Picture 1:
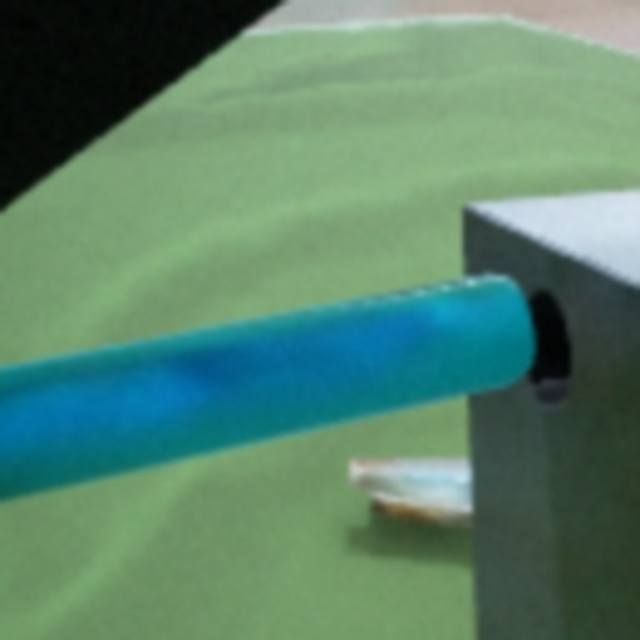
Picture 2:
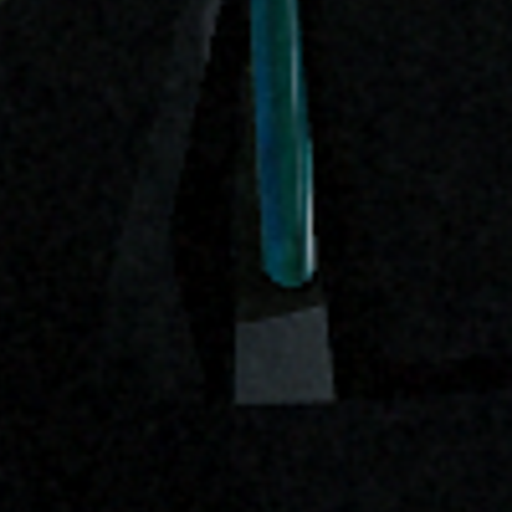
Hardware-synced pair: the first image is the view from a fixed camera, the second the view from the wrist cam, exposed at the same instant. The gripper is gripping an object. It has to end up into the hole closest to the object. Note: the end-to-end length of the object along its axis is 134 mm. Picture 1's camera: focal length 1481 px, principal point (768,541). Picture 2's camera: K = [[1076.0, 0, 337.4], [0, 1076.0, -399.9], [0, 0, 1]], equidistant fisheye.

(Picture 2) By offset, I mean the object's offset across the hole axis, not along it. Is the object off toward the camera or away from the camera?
toward the camera

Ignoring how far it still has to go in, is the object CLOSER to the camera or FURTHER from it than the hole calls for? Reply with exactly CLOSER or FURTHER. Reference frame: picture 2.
CLOSER

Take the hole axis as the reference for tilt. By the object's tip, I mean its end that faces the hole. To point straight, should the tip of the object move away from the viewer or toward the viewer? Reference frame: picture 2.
away

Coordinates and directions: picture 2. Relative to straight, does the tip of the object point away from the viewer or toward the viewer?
toward
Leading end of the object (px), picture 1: (517,326)
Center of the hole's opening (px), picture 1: (546,350)
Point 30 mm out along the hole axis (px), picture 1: (101,414)
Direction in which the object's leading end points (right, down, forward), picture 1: [0.83, -0.27, 0.48]
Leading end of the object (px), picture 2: (289,271)
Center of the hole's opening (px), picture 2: (291,271)
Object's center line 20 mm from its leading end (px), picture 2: (283,149)
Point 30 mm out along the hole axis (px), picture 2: (281,99)
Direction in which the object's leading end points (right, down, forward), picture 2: [0.02, 1.00, 0.08]
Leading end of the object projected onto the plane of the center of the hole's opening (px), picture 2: (290,284)
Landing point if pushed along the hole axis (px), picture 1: (552,321)
